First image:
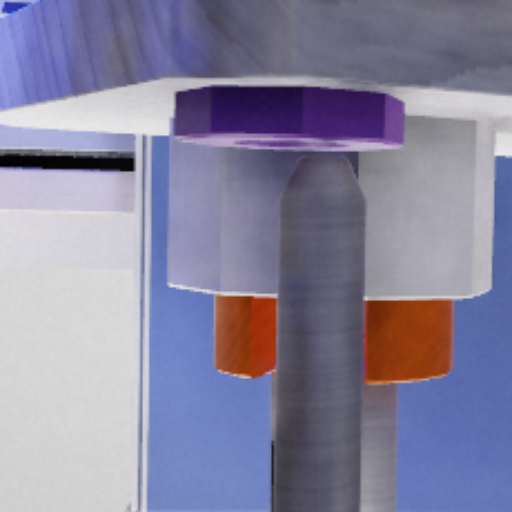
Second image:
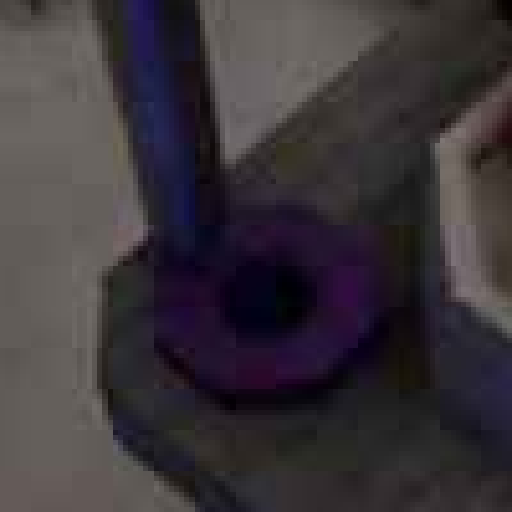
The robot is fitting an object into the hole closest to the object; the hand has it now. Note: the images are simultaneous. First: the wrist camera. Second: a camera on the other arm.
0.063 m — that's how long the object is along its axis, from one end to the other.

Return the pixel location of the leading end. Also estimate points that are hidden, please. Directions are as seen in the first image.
[323, 156]
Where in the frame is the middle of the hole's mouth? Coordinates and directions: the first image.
[290, 144]
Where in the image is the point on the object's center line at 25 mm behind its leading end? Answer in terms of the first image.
[317, 467]
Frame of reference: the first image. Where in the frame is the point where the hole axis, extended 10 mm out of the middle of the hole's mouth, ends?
[288, 262]
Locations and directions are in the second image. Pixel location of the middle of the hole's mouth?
[265, 290]
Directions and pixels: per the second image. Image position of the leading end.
[193, 240]
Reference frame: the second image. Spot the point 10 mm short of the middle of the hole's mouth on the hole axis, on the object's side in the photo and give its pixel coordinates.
[257, 213]
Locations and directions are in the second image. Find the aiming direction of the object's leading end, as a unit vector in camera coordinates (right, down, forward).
[0.02, 0.50, 0.86]
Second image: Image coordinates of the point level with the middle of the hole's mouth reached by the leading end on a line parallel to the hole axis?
[195, 249]
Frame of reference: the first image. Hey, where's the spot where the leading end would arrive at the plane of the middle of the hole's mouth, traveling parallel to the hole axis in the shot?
[324, 140]
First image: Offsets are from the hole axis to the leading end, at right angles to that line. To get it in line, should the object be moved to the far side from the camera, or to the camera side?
To the far side from the camera, 6.7 mm.
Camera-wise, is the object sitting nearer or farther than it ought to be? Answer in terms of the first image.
nearer
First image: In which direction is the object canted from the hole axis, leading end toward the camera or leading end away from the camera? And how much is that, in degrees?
Away, 1 degree
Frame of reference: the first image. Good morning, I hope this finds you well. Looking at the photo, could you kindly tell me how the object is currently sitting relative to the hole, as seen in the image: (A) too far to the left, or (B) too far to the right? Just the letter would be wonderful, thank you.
B
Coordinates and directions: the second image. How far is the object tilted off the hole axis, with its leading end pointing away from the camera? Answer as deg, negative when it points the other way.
-1
